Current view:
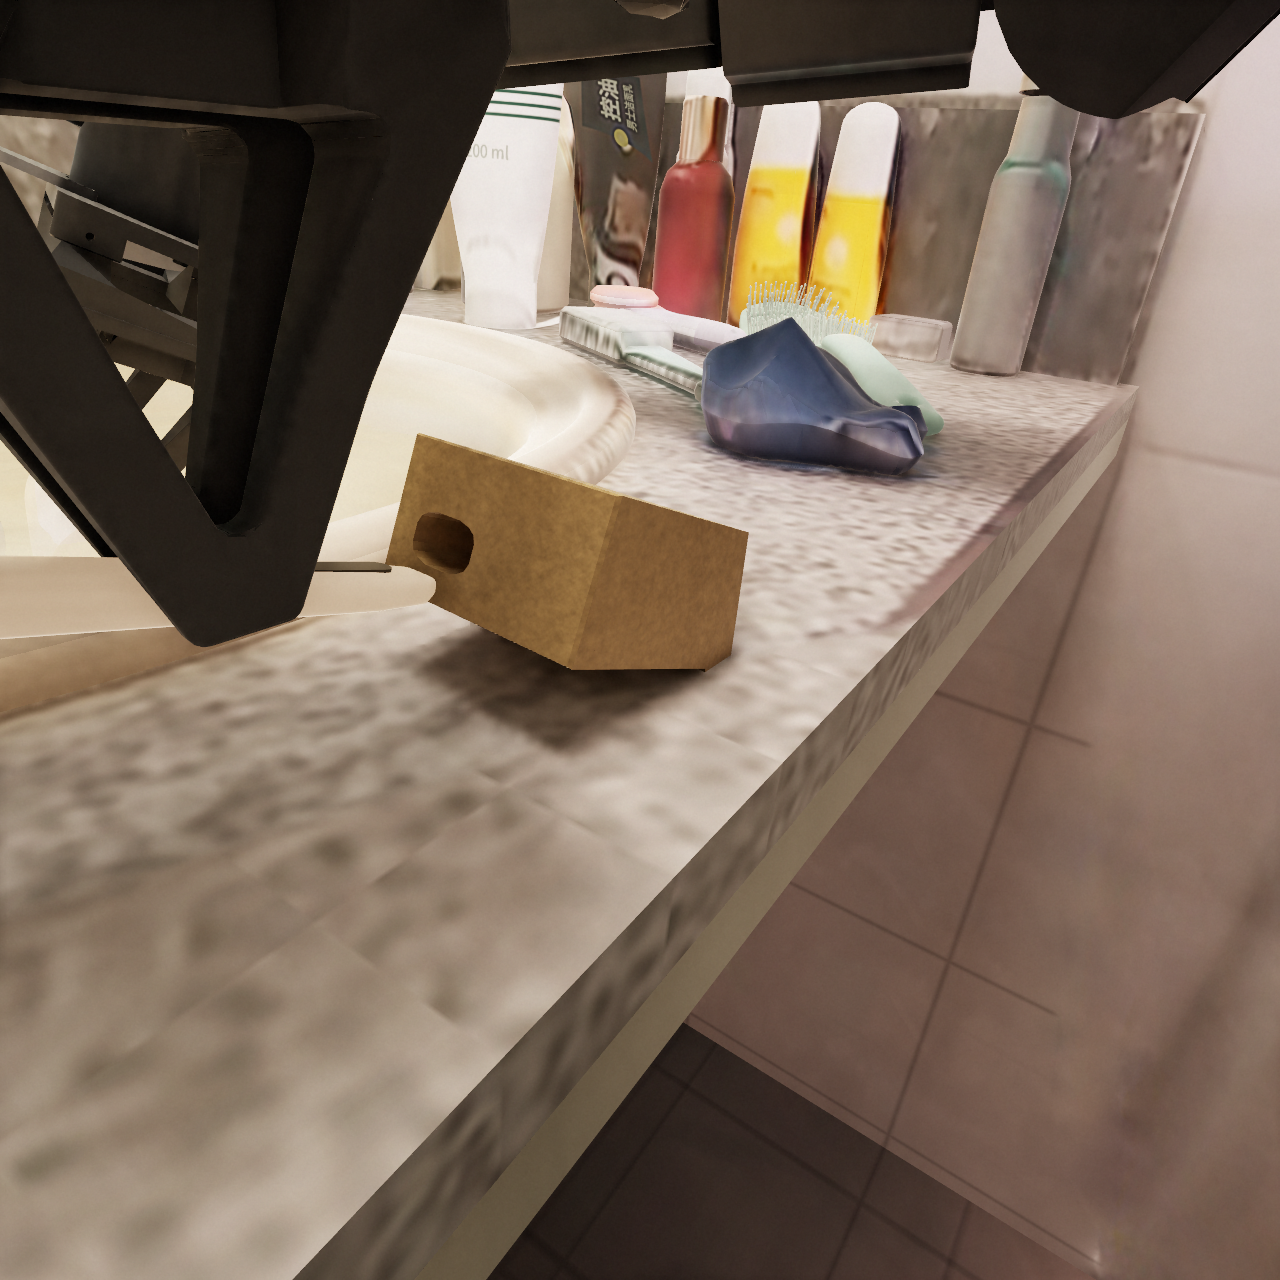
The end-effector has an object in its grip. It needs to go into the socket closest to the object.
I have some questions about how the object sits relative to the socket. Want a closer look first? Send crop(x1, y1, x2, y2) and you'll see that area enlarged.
crop(290, 460, 550, 720)
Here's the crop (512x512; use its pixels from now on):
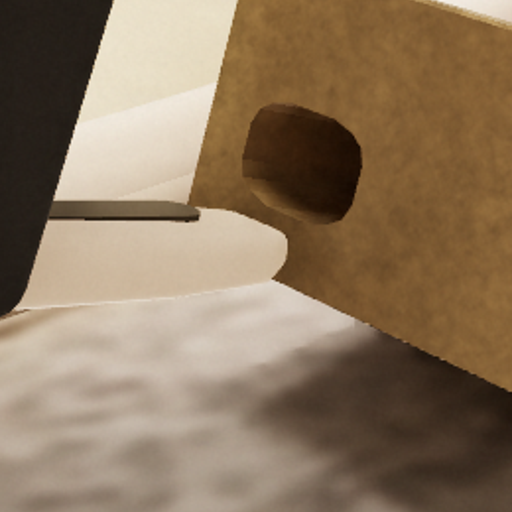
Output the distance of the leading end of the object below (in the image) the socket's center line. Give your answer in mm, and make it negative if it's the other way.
7
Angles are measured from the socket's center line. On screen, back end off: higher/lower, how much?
Lower, 7°
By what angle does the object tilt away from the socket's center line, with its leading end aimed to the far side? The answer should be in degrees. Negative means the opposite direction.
-6
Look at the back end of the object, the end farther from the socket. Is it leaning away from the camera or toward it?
Away
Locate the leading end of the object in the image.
[272, 246]
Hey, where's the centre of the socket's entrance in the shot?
[300, 163]
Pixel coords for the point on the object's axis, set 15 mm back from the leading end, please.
[112, 250]
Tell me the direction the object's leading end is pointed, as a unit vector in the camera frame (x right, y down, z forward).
[0.64, -0.08, 0.76]
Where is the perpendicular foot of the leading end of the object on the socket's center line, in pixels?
[278, 159]
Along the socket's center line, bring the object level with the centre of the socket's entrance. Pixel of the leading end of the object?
[294, 248]
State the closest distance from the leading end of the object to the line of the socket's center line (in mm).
7 mm
